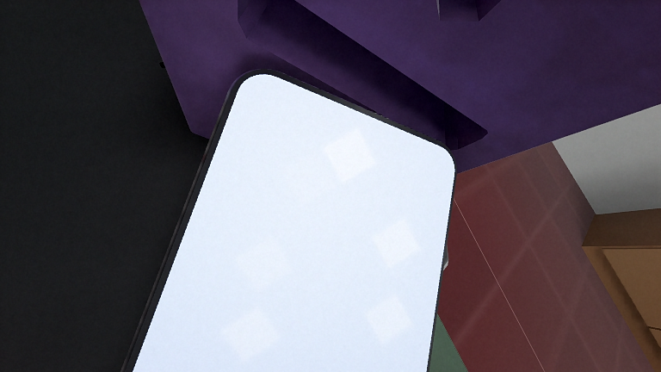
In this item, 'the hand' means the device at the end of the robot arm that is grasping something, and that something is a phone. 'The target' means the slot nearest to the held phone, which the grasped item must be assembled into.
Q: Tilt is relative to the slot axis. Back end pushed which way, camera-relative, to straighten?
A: Toward the camera.
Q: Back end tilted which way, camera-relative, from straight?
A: Away from the camera.
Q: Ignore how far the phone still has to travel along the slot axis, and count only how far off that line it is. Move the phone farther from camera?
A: No
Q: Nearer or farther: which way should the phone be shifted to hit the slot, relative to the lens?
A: Nearer
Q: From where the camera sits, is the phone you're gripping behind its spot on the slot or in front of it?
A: Behind
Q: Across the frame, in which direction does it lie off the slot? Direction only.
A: left
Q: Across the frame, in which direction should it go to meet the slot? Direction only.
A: right
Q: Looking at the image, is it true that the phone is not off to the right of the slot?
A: Yes
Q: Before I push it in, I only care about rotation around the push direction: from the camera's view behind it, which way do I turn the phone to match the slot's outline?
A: Clockwise
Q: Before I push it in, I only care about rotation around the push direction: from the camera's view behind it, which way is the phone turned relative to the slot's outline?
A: Counterclockwise
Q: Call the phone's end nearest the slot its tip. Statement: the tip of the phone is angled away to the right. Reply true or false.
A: true
